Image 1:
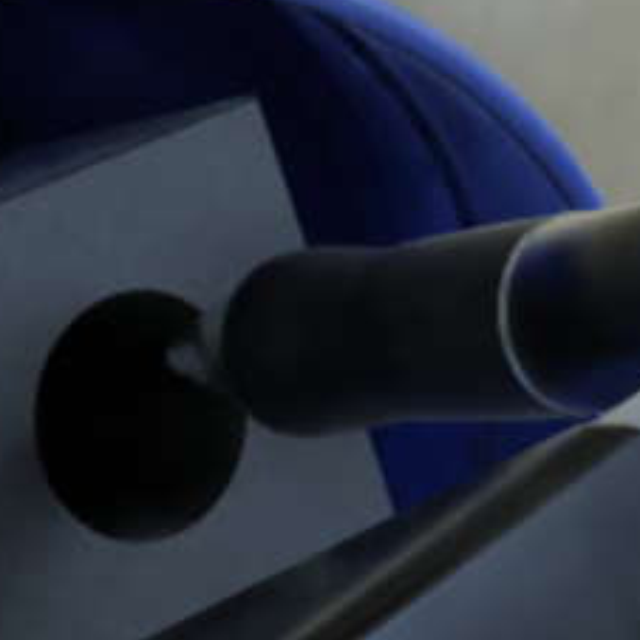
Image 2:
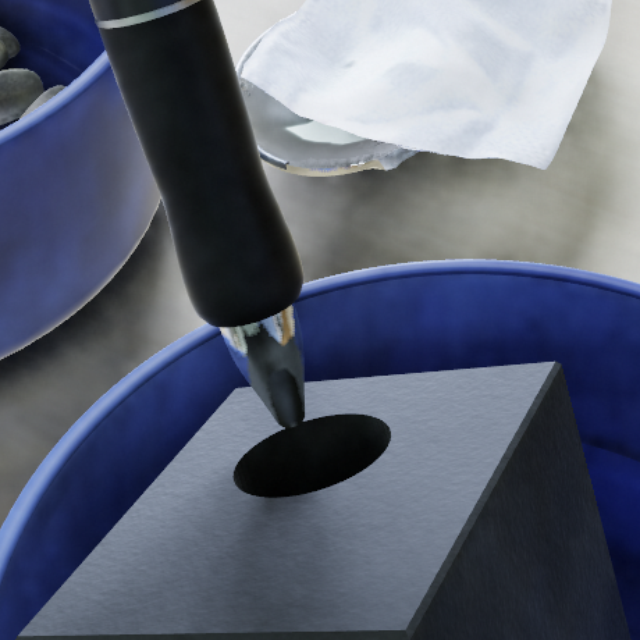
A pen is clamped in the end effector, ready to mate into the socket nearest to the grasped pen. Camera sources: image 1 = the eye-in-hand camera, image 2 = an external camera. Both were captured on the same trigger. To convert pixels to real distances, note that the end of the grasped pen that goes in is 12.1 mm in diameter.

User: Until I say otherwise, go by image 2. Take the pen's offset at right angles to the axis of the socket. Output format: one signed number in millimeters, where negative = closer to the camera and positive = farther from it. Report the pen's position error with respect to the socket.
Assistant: 4

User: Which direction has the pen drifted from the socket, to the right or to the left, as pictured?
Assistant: It has drifted to the left.

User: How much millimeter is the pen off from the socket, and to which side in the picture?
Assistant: 1 mm to the left
